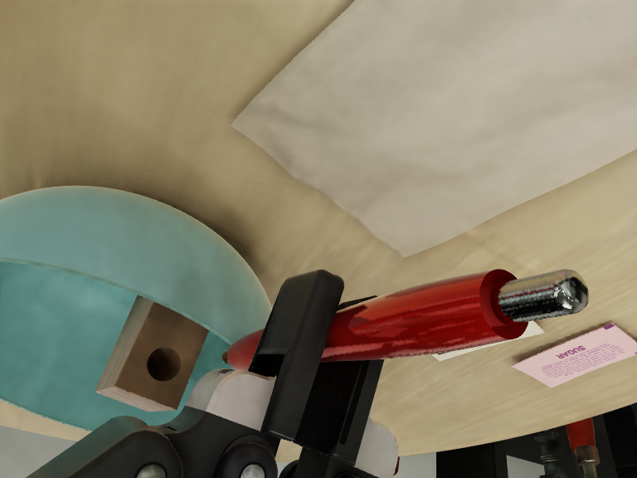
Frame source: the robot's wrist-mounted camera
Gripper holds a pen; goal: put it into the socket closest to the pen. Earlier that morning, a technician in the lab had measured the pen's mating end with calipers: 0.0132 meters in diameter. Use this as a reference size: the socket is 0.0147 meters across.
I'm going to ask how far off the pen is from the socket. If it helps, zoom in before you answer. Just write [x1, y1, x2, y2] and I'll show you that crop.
[140, 290, 300, 450]
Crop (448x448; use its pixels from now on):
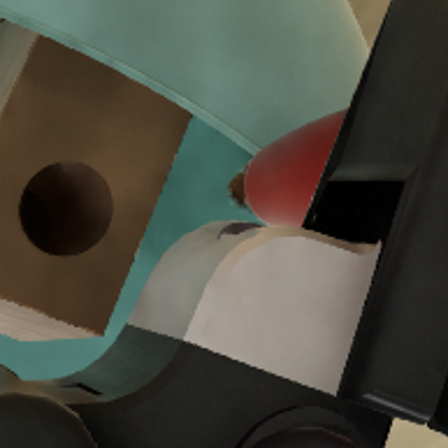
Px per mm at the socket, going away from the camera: 6.5
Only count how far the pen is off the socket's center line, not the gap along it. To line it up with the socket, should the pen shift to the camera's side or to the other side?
the camera's side
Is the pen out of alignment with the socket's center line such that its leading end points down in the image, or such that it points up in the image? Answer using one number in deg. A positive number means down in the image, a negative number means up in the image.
-1.3
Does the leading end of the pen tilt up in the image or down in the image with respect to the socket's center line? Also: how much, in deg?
Up, 1.3°
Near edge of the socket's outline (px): (20, 221)
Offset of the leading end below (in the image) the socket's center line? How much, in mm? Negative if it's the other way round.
5
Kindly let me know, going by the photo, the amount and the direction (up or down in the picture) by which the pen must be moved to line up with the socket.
Up, 5 mm
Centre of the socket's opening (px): (66, 208)
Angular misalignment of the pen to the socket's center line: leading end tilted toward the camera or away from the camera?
Away
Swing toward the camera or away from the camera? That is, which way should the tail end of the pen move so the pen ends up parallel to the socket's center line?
Away
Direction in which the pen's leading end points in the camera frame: [-0.49, 0.26, 0.83]
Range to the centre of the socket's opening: 24.5 cm
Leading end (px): (241, 192)
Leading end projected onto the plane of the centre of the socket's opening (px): (112, 227)
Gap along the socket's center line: 57 mm
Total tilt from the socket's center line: 2.0°
